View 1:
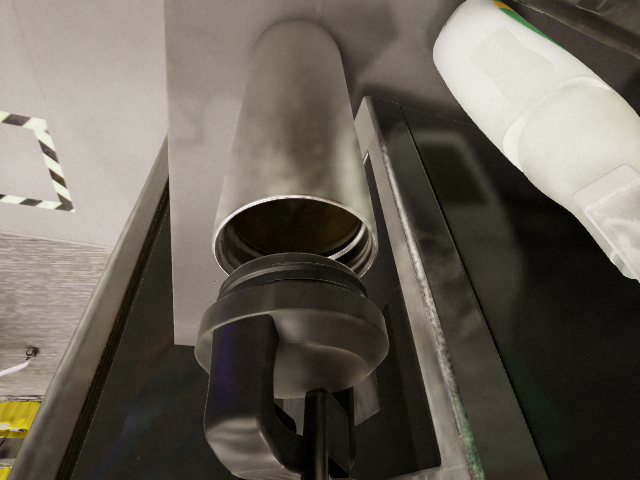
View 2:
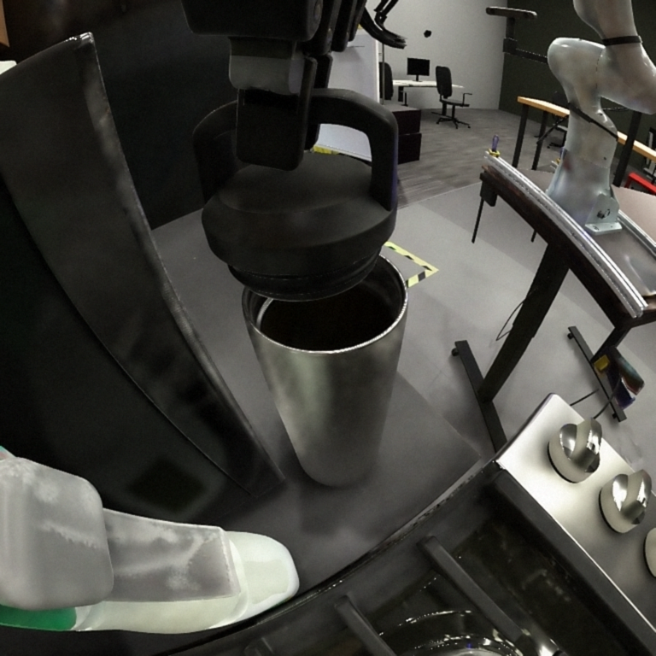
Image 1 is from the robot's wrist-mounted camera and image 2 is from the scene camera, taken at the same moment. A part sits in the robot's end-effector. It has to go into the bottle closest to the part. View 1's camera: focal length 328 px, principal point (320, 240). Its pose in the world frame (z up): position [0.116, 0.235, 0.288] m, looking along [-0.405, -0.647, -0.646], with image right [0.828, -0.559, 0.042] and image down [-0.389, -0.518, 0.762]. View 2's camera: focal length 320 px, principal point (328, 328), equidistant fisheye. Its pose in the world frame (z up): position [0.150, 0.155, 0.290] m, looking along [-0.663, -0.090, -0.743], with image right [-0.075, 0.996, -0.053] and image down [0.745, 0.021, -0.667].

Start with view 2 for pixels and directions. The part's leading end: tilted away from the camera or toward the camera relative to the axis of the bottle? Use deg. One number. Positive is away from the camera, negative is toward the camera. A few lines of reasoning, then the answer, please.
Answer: If it were straight, the part would be seen about 56° from end-on
It's seen about 54° from end-on
Its back end leans 56 - 54 = 2° toward the camera, so its leading end points away from the camera
So: +2

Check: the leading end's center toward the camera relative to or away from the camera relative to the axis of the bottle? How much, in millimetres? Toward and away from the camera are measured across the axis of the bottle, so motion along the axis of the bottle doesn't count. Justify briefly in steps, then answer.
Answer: View 2: leading end at (304, 254), bottle at (324, 287)
View 1: leading end at (294, 293), bottle at (296, 256)
Let g be the gap along the axis, d the offset away from view 2's camera, and s the offset to the right in view 2
s ≈ -7.2 mm
In view 2 it looks 15.2 mm out along the axis: 0.76 g + 0.65 d + 0.02 s = 15.2
In view 1 it looks -0.8 mm across the axis (right is positive): -0.68 d - 0.73 s = -0.8
Solving: g = 12.6 mm, d = 8.9 mm
So: away, 8.9 mm
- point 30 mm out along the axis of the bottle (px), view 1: (295, 317)
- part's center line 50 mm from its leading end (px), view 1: (293, 415)
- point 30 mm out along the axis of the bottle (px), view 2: (319, 228)
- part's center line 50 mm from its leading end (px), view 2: (292, 142)
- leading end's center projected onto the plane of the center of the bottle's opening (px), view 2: (307, 276)
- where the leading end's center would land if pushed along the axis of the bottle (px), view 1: (294, 271)

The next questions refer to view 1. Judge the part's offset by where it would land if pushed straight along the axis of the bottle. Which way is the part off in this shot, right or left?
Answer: It's off to the left.
